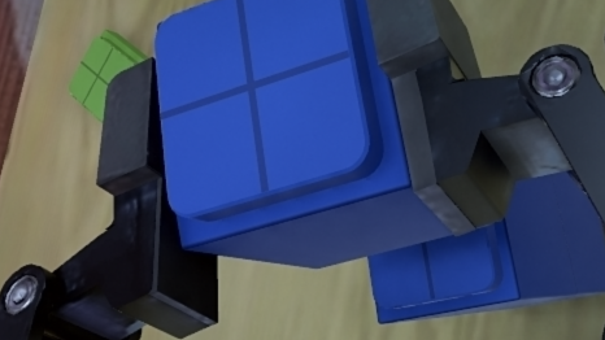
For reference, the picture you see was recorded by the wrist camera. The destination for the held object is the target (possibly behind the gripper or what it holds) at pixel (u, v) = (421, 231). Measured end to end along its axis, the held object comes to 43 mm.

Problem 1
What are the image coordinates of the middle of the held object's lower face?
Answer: (383, 154)

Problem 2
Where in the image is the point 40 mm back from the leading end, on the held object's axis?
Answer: (264, 93)

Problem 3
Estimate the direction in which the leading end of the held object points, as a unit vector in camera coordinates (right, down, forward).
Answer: [0.35, 0.27, 0.89]

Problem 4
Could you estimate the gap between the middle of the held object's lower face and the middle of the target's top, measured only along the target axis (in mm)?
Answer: 26.9 mm

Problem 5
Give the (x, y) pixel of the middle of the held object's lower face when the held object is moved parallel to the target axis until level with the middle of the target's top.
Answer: (450, 171)

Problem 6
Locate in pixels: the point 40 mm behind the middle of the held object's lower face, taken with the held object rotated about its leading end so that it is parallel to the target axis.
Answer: (225, 114)

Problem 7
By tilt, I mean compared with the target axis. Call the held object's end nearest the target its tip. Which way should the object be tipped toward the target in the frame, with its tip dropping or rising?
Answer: rising

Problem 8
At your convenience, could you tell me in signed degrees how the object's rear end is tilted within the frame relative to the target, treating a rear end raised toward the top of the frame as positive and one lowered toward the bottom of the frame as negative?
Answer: +4.7°

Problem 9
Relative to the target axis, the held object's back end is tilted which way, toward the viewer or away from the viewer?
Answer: toward

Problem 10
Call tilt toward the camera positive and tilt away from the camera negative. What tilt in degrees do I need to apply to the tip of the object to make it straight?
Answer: +7.3°

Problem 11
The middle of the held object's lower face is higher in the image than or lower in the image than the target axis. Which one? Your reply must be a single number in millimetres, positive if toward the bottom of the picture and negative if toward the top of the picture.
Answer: -12.6

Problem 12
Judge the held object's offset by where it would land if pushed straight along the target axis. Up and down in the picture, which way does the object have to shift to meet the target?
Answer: Down

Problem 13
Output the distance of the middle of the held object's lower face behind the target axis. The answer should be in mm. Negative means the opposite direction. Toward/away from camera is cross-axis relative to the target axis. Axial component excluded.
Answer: -4.3

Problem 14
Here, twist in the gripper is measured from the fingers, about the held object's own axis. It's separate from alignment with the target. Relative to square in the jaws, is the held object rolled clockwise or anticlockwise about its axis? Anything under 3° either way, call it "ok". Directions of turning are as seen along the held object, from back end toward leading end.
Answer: clockwise

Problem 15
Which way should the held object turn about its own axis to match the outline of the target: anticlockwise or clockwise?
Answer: clockwise

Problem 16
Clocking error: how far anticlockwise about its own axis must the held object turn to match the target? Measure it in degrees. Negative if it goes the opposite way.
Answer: -2.8
